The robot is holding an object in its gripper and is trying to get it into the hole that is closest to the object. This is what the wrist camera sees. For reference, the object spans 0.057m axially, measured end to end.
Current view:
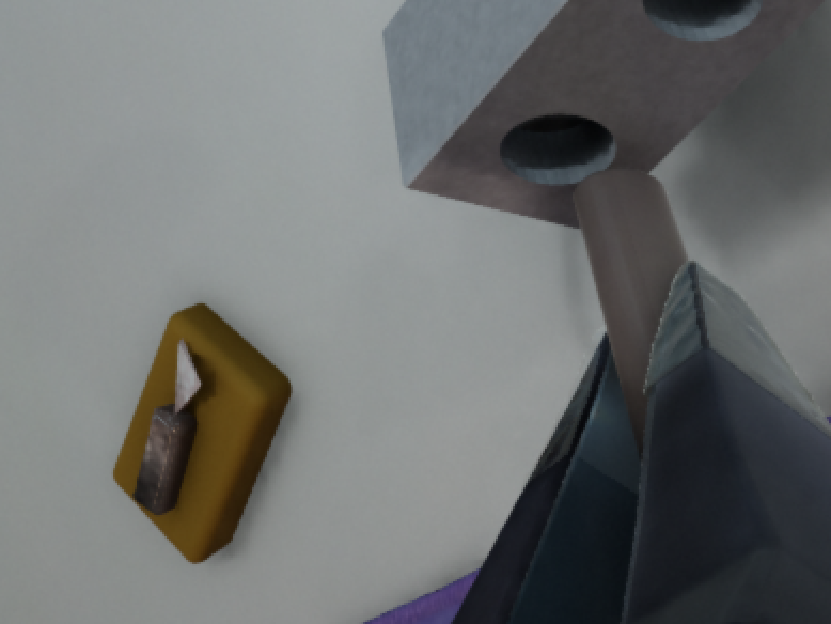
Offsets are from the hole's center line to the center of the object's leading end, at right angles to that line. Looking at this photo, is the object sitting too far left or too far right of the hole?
It's sitting too far right.

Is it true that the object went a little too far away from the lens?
Yes

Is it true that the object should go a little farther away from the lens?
No
